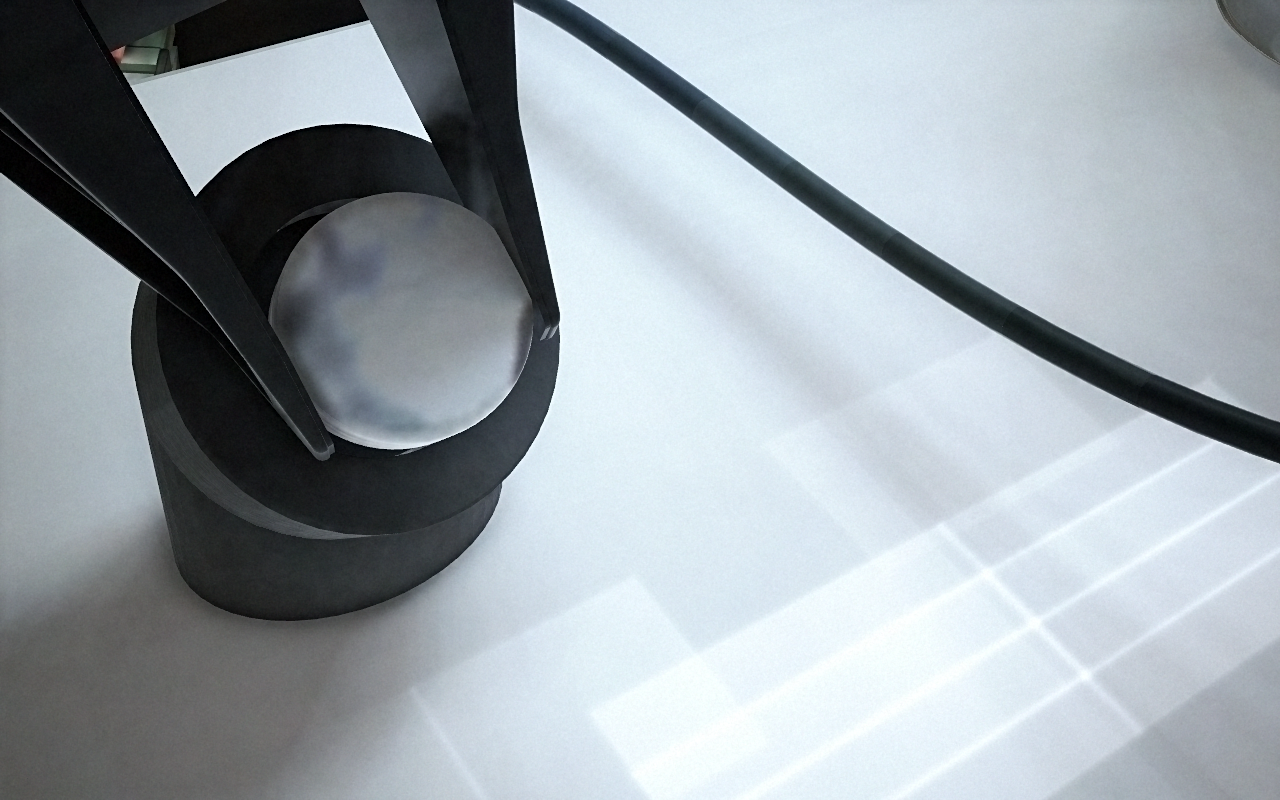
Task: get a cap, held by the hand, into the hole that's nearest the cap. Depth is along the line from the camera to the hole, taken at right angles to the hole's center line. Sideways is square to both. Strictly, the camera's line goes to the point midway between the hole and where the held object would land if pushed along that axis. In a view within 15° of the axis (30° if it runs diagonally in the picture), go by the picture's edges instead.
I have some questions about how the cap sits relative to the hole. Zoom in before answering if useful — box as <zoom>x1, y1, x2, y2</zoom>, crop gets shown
<zoom>160, 100, 690, 630</zoom>
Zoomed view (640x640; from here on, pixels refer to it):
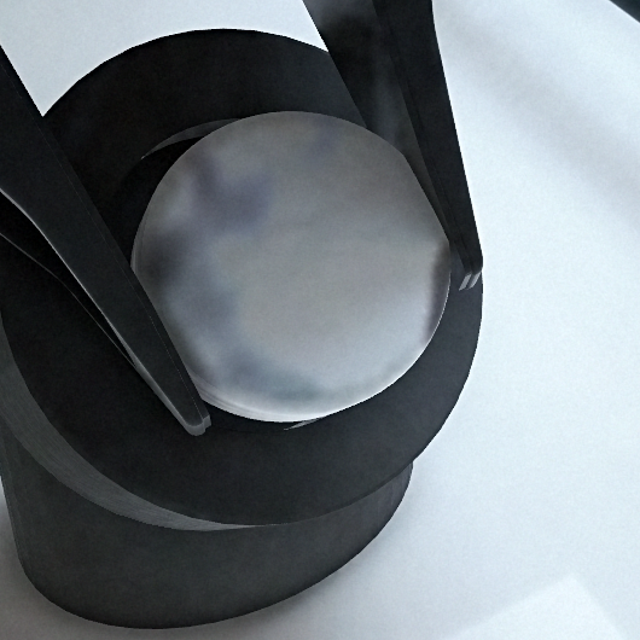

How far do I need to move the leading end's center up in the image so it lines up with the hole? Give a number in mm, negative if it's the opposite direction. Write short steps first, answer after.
Leading end at x=282, y=277, hole at x=257, y=273
Gap along the axis ≈ 8.8 mm
Pushed straight in, it lands at x=262, y=286
Its miss has a component of 14.4 px down in the image
Scale that way ≈ 6.87 px/mm
Offset = 14.4 / 6.87 = 2.1 mm
Answer: 2.1

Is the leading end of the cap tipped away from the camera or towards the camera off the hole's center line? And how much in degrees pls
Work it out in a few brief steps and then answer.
If it were straight, the cap would be seen about 21° from end-on
It's seen about 10° from end-on
Its back end leans 21 - 10 = 11° towards the camera, so its leading end points away from the camera
Answer: Away, 11°
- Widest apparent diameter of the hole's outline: 320 px
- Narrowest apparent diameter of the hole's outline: 303 px
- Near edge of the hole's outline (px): x=113, y=343
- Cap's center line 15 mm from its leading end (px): x=296, y=263
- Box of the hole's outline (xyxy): [94, 118, 405, 430]
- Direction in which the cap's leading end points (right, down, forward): [-0.29, 0.07, 0.95]
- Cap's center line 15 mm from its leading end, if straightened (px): x=318, y=259
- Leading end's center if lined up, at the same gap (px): x=276, y=263
